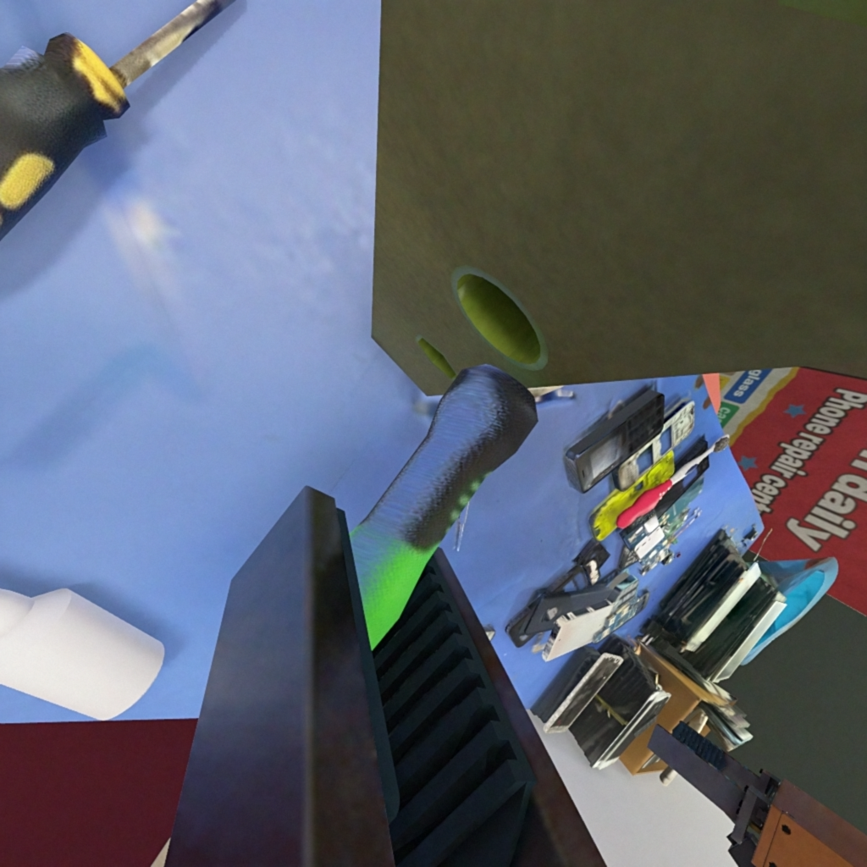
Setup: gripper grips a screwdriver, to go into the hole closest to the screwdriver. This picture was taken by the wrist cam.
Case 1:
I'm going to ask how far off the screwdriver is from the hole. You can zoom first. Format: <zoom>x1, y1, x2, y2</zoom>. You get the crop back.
<zoom>270, 170, 730, 630</zoom>
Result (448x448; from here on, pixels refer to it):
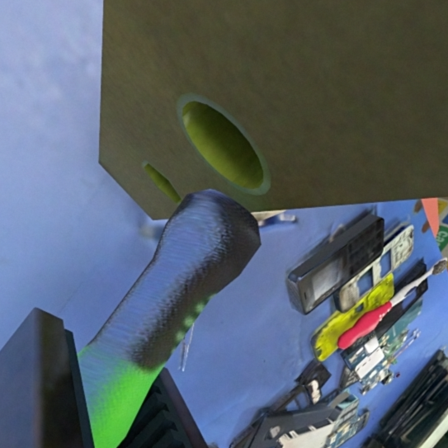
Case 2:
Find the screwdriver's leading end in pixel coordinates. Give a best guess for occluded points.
(232, 207)
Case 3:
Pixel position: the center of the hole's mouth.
(221, 148)
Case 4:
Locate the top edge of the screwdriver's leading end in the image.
(201, 185)
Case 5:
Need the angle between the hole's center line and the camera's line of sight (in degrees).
68
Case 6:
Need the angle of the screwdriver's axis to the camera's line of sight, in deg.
78
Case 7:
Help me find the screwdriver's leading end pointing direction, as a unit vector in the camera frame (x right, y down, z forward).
[0.58, -0.81, -0.01]
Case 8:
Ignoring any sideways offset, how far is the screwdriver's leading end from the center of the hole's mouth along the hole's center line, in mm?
3.8 mm
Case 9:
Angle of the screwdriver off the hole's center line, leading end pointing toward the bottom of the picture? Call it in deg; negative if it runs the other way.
-10
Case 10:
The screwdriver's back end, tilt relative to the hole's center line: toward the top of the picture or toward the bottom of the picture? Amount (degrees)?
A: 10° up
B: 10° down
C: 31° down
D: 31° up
B
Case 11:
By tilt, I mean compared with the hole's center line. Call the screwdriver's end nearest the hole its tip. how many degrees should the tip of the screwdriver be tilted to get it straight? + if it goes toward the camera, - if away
-4°
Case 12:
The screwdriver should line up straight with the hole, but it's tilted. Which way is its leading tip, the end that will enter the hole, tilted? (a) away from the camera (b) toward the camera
b
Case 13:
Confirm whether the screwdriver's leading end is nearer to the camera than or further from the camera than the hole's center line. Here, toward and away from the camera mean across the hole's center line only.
further
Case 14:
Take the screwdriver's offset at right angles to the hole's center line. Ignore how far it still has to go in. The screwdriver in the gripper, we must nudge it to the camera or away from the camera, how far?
To the camera, 5.8 mm.
